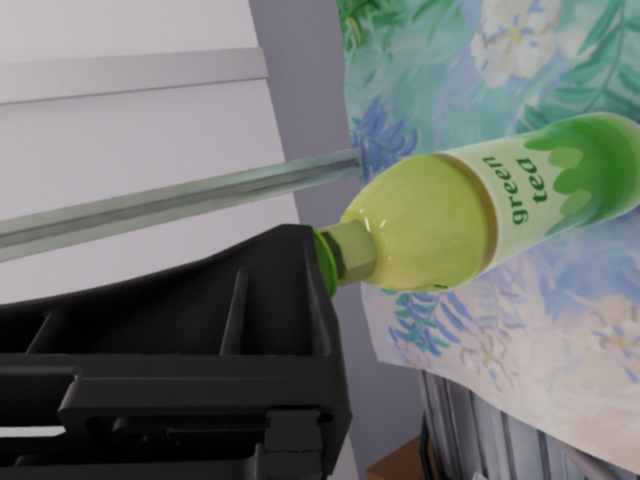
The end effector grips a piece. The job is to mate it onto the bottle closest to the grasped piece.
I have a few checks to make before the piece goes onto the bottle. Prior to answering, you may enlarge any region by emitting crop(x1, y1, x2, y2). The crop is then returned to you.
crop(260, 210, 380, 330)
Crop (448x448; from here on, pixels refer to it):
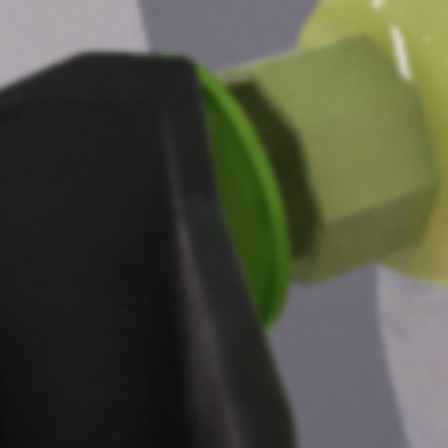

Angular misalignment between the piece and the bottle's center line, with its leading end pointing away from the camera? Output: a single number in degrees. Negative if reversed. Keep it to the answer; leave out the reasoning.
5

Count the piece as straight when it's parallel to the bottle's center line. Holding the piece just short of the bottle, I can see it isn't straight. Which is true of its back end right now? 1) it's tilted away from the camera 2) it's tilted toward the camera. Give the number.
2

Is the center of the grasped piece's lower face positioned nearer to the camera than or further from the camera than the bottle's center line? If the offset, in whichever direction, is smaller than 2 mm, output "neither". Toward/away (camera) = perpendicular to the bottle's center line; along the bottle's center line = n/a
neither
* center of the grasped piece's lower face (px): [200, 197]
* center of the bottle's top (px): [258, 177]
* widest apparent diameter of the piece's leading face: 303 px
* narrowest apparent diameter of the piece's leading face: 140 px
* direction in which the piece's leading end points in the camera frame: [0.83, -0.26, 0.50]

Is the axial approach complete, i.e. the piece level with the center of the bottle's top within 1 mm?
no
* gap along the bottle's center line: 7.6 mm
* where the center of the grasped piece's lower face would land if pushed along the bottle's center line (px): [259, 177]
